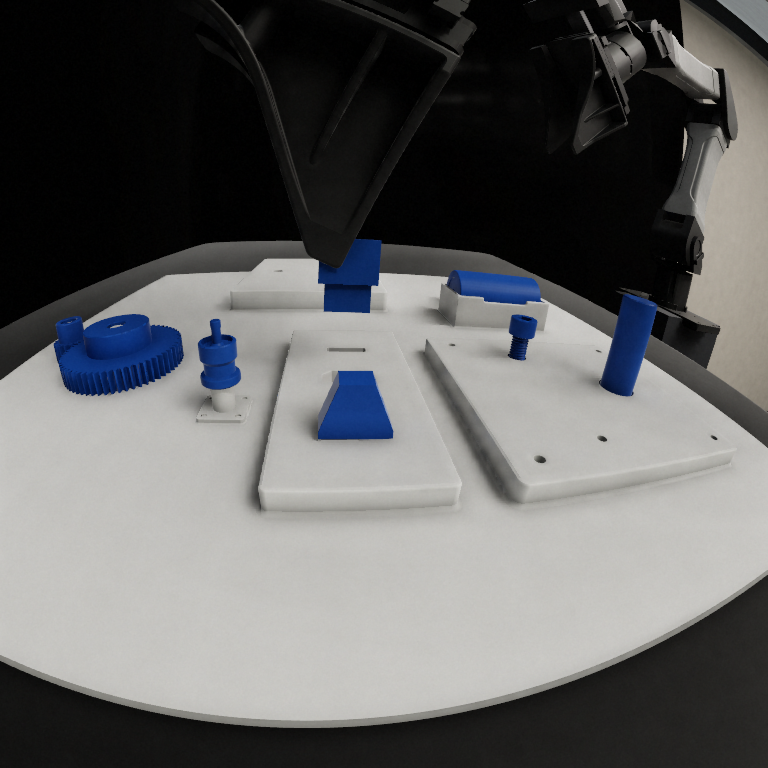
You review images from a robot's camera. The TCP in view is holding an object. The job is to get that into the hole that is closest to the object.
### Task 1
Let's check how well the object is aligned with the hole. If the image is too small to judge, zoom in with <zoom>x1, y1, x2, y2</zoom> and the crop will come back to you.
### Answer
<zoom>210, 230, 410, 430</zoom>
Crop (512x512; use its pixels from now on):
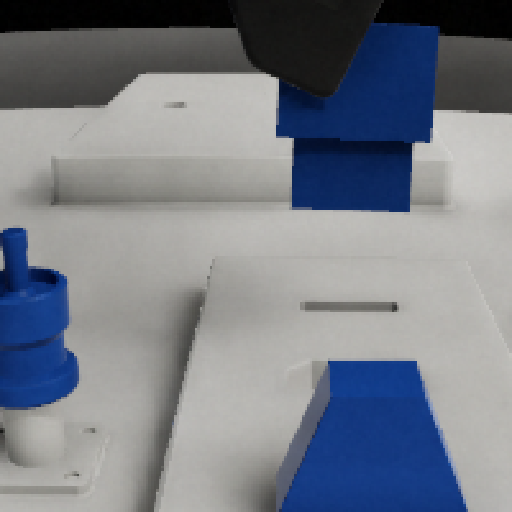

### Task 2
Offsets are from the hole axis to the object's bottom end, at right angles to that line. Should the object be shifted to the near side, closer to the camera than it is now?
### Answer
Yes

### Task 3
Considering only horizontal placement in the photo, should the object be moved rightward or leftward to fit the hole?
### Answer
It should be moved rightward.

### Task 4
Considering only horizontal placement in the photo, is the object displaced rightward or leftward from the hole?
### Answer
It's displaced leftward.

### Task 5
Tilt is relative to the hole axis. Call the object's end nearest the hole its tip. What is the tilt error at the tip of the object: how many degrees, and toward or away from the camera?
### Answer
4.3° toward the camera

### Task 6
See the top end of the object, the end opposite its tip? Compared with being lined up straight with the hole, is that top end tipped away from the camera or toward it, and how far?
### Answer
Away from the camera, 4.3 degrees.

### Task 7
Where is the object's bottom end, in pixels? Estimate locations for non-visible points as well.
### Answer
[349, 205]

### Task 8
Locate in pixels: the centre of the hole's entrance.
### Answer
[351, 373]

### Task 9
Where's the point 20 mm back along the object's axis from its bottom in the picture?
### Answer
[356, 66]

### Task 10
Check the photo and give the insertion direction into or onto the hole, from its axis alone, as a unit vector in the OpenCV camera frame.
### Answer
[-0.07, 0.90, 0.44]

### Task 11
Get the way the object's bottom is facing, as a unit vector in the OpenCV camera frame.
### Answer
[-0.07, 0.93, 0.37]

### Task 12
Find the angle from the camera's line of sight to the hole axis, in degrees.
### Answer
64.9°

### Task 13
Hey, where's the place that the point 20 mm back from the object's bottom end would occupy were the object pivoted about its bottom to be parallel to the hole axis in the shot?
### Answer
[355, 67]

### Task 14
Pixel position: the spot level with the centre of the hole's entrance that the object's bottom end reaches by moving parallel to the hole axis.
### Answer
[344, 352]
